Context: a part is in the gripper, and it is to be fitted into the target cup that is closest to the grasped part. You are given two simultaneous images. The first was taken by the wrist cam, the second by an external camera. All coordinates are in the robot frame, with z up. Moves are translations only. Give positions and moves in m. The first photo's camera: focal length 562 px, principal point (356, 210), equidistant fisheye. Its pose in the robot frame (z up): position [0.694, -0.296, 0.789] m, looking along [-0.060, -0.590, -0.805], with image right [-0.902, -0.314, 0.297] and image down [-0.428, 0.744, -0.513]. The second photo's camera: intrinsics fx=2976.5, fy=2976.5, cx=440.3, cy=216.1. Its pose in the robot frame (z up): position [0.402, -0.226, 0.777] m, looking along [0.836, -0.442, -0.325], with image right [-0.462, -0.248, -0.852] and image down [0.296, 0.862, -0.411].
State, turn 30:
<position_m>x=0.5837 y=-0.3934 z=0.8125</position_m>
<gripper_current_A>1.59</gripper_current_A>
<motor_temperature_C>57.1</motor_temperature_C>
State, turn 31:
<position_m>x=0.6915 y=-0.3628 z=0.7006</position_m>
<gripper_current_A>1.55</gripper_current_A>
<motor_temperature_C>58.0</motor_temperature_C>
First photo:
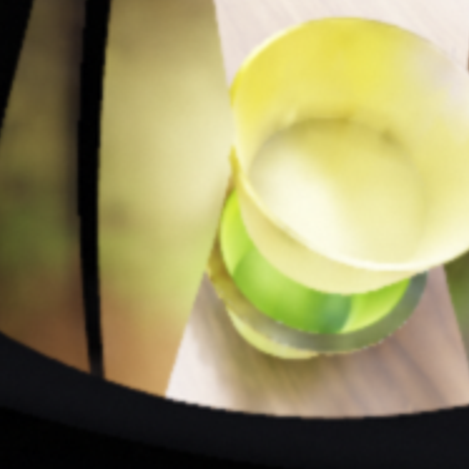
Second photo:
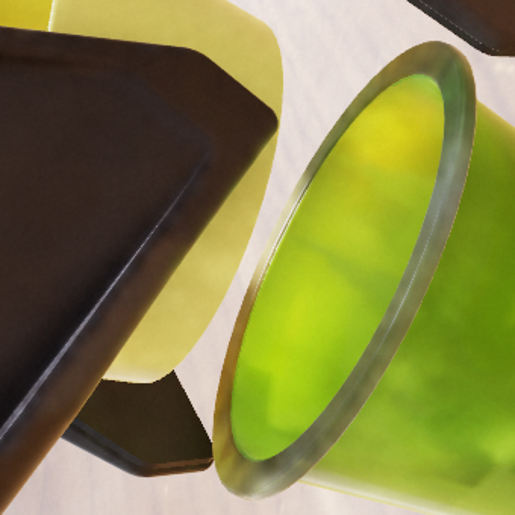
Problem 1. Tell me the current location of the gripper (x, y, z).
x=0.6915 y=-0.3628 z=0.7006
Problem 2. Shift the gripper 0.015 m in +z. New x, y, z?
x=0.6915 y=-0.3628 z=0.7156
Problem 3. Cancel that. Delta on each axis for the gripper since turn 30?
x=0.1078 y=0.0306 z=-0.1119
